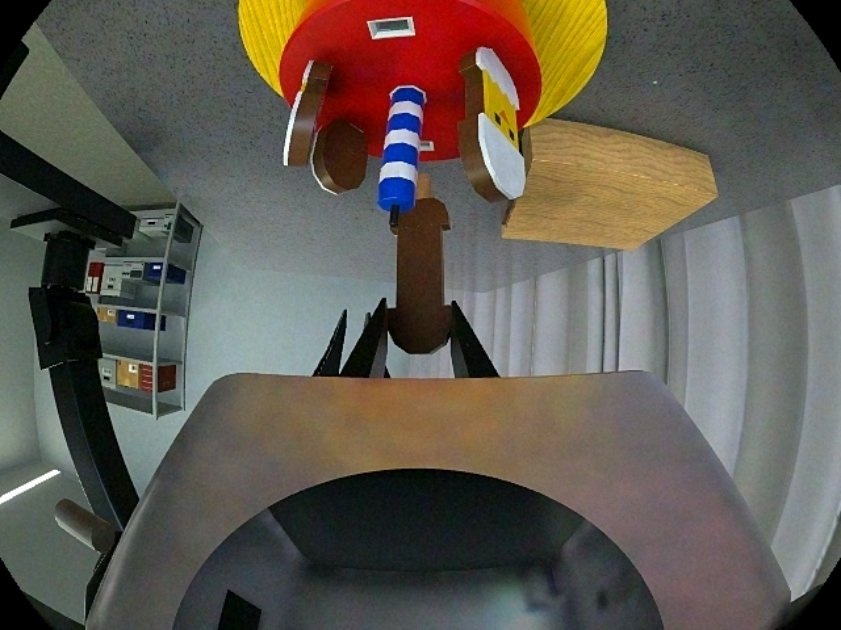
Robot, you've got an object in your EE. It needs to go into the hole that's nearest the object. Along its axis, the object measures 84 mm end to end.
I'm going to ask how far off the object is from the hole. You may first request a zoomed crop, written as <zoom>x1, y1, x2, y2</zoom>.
<zoom>350, 110, 490, 250</zoom>
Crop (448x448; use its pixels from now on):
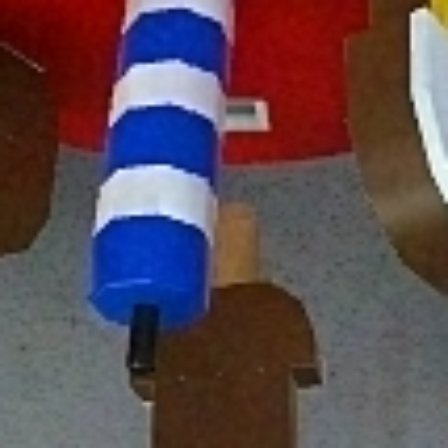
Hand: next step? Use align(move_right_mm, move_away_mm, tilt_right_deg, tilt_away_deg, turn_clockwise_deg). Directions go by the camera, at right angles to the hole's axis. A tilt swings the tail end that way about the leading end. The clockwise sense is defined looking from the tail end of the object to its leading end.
align(-1.7, -2.3, -3, 5, 7)
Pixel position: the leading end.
[226, 206]
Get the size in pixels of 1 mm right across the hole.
6.6
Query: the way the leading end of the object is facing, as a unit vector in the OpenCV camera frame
[0.00, -0.98, 0.18]
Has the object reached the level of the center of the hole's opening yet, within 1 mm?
no
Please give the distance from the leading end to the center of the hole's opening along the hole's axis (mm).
15 mm
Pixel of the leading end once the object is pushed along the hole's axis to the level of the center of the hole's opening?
[232, 124]
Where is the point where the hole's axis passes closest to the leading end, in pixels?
[215, 197]
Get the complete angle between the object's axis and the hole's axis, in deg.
6 degrees
